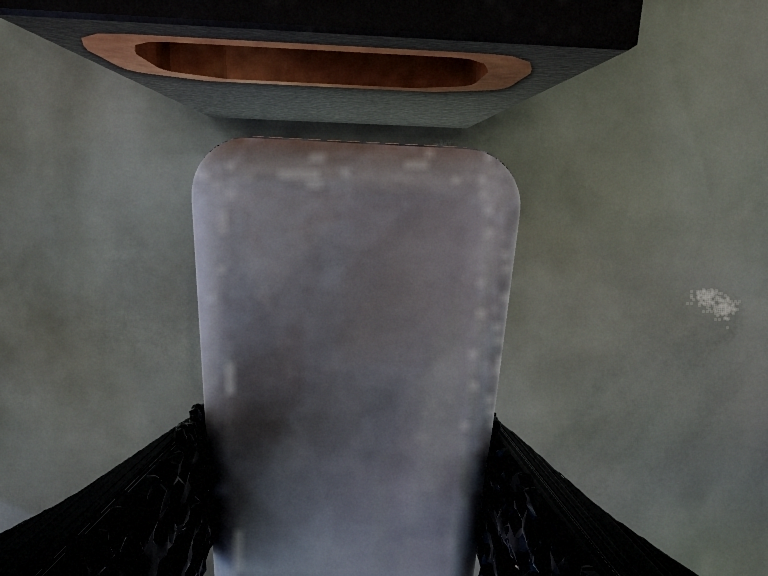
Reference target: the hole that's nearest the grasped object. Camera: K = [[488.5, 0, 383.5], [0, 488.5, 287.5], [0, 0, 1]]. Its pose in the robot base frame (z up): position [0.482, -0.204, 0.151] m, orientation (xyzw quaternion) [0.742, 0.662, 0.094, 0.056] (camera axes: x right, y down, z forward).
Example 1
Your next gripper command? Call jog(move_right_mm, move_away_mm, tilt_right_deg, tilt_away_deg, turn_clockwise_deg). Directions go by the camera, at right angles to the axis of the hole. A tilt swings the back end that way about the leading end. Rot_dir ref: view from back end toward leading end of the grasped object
jog(-6.7, 4.7, 1, -5, 2)

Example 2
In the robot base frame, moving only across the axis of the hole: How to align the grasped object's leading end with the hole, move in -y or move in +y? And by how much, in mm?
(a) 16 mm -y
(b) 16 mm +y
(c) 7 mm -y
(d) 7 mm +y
c

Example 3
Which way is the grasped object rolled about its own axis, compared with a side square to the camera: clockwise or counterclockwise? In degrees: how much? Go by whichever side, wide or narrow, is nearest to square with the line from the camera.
1° counterclockwise

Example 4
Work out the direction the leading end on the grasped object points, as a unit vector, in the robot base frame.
[-0.99, 0.15, 0.08]

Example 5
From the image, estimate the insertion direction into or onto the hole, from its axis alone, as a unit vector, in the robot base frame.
[-0.99, 0.14, 0.00]

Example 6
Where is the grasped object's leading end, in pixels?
(360, 141)

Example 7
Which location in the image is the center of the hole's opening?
(318, 69)

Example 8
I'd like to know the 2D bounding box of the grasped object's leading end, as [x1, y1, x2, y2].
[221, 134, 497, 148]

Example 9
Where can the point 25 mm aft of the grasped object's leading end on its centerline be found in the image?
(355, 296)

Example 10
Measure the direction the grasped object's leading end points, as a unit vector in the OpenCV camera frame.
[0.05, -0.96, -0.28]

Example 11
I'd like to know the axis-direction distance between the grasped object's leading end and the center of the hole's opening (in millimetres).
11

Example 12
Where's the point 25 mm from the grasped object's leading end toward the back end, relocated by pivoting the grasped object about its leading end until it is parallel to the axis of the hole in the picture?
(356, 299)
